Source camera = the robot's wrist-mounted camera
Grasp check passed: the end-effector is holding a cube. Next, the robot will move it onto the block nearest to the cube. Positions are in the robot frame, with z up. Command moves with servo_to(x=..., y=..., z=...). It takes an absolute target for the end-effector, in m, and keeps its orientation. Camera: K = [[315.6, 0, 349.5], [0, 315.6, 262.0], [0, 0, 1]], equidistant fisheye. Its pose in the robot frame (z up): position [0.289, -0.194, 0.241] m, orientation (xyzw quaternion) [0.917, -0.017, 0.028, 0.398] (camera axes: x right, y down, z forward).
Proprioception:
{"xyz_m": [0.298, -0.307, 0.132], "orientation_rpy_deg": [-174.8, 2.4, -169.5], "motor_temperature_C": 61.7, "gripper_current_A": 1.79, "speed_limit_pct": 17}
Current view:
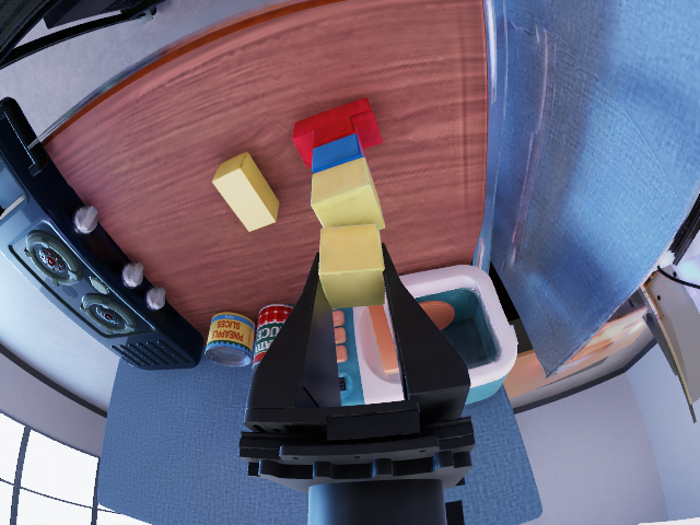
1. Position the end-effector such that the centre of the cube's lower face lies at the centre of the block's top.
servo_to(x=0.297, y=-0.290, z=0.128)
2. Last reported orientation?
[-174.8, 2.4, -169.5]
